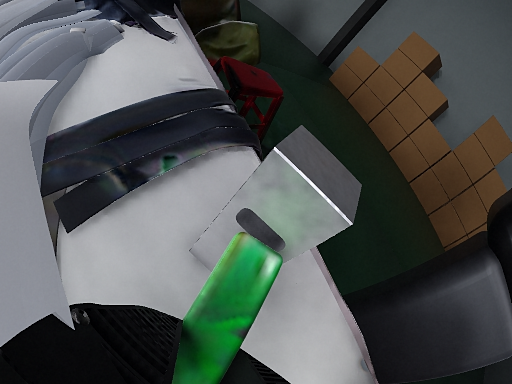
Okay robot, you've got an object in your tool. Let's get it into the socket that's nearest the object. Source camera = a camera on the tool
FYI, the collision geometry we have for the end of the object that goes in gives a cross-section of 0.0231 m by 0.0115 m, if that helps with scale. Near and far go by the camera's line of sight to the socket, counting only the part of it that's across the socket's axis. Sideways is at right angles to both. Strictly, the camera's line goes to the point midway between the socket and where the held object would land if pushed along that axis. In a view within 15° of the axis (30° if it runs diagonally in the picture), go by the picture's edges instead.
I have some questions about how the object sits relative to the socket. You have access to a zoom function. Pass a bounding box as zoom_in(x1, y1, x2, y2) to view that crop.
zoom_in(80, 104, 360, 384)
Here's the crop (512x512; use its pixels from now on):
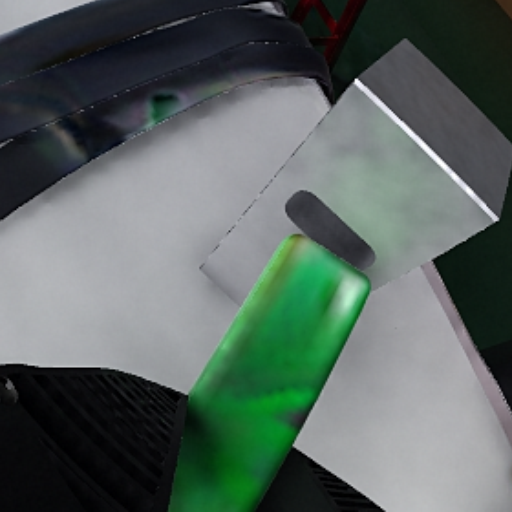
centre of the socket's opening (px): [329, 233]
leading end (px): [330, 257]
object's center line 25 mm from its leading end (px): [276, 351]
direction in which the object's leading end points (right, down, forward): [0.45, -0.69, 0.56]
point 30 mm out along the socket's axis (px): [253, 330]
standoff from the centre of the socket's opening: 2.2 mm
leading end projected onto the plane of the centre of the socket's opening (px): [335, 251]
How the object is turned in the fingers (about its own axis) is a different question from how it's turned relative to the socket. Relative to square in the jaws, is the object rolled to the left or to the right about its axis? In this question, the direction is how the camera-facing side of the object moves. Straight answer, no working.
left
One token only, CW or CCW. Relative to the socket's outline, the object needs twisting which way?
CW
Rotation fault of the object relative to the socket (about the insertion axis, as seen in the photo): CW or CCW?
CCW
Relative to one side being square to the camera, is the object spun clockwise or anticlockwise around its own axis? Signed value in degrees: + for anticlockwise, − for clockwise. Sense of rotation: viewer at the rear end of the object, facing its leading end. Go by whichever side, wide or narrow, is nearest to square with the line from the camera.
-9
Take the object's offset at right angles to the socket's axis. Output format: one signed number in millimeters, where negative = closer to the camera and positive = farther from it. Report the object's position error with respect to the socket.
4.0
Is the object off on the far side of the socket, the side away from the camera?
Yes
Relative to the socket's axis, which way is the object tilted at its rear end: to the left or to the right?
right
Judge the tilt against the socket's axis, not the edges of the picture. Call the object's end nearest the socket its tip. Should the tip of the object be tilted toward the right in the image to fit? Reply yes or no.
yes
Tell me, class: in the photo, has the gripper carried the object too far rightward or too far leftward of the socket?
It has carried it too far rightward.
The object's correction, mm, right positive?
-3.5 mm
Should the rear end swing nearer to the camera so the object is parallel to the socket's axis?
yes
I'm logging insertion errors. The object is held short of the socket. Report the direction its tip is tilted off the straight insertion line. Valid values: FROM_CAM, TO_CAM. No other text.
TO_CAM
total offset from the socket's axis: 5.3 mm
